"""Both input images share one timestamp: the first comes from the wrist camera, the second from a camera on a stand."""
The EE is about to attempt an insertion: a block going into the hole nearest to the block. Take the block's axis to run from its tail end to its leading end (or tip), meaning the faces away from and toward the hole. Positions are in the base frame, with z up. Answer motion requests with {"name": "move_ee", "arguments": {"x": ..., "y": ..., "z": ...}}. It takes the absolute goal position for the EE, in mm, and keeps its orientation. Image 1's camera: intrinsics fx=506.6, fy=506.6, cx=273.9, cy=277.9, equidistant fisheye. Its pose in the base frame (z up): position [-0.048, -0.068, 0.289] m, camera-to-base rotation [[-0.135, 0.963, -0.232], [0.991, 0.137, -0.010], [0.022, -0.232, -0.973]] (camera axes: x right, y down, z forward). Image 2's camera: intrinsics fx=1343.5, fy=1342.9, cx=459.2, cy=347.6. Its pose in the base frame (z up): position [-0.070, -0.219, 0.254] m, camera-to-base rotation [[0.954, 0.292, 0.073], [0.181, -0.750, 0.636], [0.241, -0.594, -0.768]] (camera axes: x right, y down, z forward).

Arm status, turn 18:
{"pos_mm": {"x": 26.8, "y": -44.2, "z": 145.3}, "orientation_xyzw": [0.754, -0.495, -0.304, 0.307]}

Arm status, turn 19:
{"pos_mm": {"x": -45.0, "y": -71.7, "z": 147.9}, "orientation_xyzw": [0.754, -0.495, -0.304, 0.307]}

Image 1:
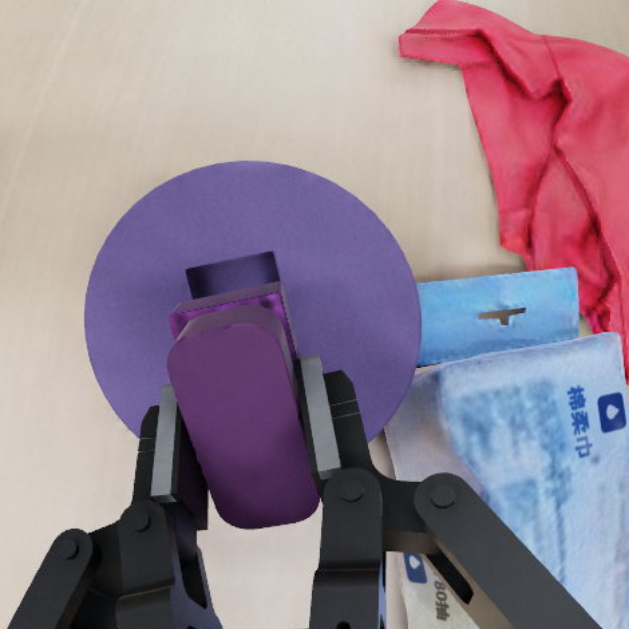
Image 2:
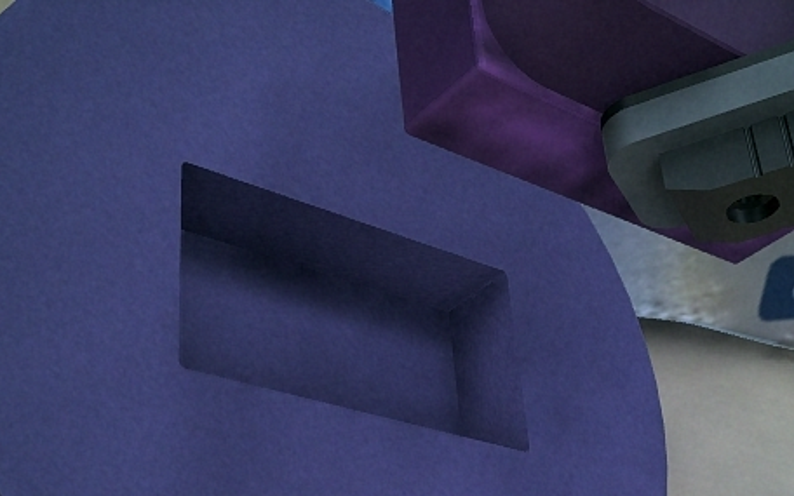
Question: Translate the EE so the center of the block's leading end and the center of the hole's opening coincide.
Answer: {"name": "move_ee", "arguments": {"x": -64.5, "y": -78.0, "z": 100.5}}
